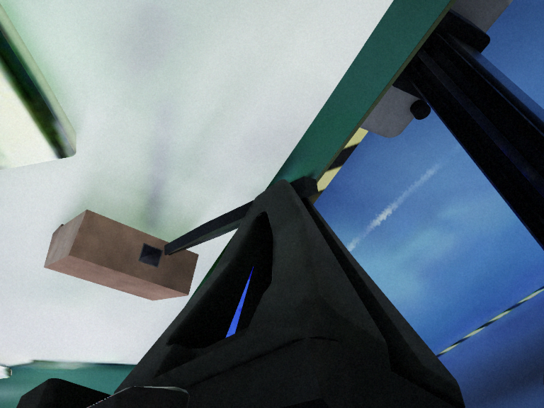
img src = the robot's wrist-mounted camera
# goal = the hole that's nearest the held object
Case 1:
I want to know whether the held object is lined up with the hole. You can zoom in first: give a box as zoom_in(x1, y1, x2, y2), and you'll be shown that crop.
zoom_in(80, 200, 210, 330)
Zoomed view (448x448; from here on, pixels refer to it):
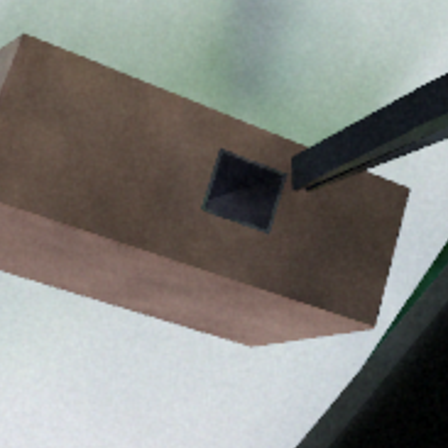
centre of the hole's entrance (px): [245, 191]
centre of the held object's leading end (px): [300, 174]
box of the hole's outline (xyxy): [205, 152, 283, 230]
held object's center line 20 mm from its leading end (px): [380, 138]
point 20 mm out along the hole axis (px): [307, 171]
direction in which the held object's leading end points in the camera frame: [-0.68, 0.31, 0.66]

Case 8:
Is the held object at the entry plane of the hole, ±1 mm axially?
no
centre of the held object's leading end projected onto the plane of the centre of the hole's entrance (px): [215, 202]
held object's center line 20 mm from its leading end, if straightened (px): [375, 150]

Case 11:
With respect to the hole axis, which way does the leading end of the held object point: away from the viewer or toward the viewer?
toward

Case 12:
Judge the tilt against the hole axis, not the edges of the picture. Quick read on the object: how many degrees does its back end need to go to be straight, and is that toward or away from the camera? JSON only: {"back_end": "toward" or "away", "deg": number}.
{"back_end": "toward", "deg": 4}

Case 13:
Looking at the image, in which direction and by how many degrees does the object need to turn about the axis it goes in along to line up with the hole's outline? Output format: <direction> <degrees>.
clockwise 17

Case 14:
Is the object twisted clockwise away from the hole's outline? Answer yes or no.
No

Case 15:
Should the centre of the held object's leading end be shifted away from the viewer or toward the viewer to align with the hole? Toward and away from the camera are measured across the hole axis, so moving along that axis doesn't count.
away

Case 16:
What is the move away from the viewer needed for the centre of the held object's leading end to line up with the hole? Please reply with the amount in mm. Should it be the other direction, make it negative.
5.2

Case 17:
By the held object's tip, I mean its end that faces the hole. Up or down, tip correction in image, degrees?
Up 4°

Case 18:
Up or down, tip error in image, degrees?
Down 4°

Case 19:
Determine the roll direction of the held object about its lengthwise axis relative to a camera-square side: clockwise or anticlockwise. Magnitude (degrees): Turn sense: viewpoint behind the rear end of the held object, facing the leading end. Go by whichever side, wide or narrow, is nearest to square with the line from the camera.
25° clockwise
